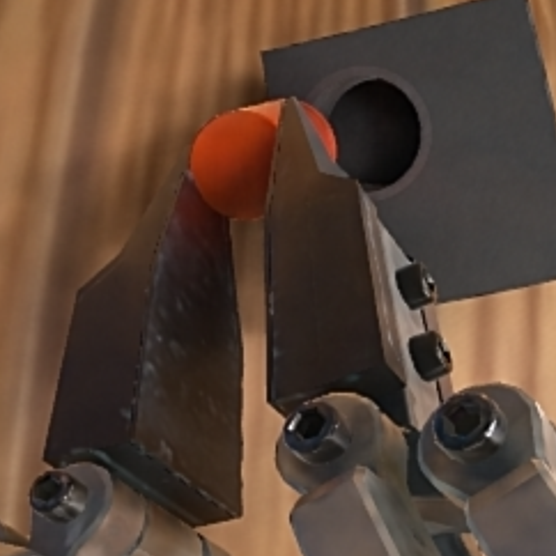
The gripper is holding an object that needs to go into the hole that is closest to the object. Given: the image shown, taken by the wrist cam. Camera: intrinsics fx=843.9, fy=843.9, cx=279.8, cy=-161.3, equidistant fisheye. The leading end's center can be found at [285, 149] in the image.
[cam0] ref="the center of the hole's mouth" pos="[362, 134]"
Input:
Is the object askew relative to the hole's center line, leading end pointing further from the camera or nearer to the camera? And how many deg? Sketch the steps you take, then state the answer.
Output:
Leading end at [285, 149]
20 mm back along its center line: [249, 163]
If it were straight, that would be at [244, 154]
The difference has a component of 4.0 px nearer to the camera
At about 6.43 px/mm, that's 4.0 / 6.43 = 0.6 mm
Its rear end leans asin(0.6 / 20) = 2° that way, so its leading end points further from the camera
Answer: Further, 2°
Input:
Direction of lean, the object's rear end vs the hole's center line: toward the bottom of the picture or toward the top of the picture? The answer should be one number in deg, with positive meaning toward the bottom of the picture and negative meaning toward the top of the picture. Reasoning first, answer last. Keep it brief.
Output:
Leading end at [285, 149]
20 mm back along its center line: [249, 163]
If it were straight, that would be at [244, 154]
The difference has a component of 9.0 px toward the bottom of the picture
At about 6.71 px/mm, that's 9.0 / 6.71 = 1.3 mm
Its rear end leans asin(1.3 / 20) = 4° that way, so its leading end points toward the top of the picture
Answer: 4
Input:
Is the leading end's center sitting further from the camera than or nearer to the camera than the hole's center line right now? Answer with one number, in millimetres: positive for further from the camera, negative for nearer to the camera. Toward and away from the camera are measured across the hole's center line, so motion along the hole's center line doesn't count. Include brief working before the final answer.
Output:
Leading end at [285, 149], hole at [362, 134]
Gap along the axis ≈ 0.8 mm
Pushed straight in, it lands at [287, 149]
Its miss has a component of 76.4 px further from the camera
Scale that way ≈ 5.79 px/mm
Offset = 76.4 / 5.79 = 13.2 mm
Answer: 13.2
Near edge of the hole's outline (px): [421, 125]
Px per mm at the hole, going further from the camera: 5.9
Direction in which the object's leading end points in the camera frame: [0.27, 0.25, 0.93]
